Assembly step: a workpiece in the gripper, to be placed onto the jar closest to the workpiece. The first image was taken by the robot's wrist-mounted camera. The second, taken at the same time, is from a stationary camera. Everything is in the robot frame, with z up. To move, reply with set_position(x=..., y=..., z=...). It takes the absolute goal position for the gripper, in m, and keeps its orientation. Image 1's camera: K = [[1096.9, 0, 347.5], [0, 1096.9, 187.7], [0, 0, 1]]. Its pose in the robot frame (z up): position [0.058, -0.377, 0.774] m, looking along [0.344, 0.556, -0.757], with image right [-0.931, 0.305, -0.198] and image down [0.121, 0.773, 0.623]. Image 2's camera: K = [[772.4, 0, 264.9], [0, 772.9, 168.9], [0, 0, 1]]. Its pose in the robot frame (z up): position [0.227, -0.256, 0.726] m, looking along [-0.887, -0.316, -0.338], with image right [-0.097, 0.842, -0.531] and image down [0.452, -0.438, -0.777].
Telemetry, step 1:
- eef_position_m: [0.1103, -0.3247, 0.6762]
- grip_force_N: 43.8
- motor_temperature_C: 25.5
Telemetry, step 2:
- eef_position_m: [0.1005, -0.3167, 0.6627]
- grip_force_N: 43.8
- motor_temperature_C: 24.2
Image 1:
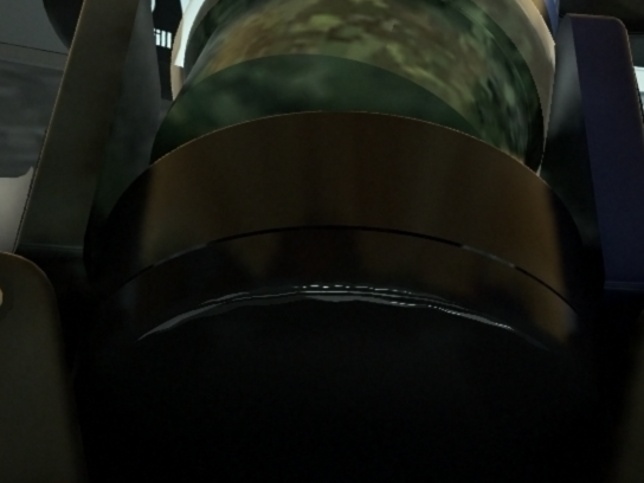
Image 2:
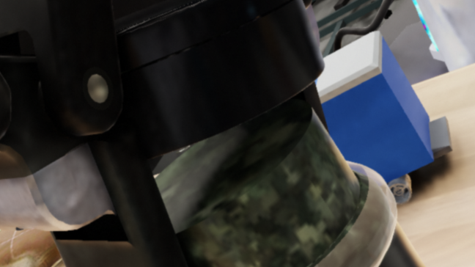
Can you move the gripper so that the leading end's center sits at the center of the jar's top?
set_position(x=0.1037, y=-0.3184, z=0.6529)

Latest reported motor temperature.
24.2 C

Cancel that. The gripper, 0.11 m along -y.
set_position(x=0.1005, y=-0.4267, z=0.6627)

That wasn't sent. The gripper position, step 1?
[0.1103, -0.3247, 0.6762]
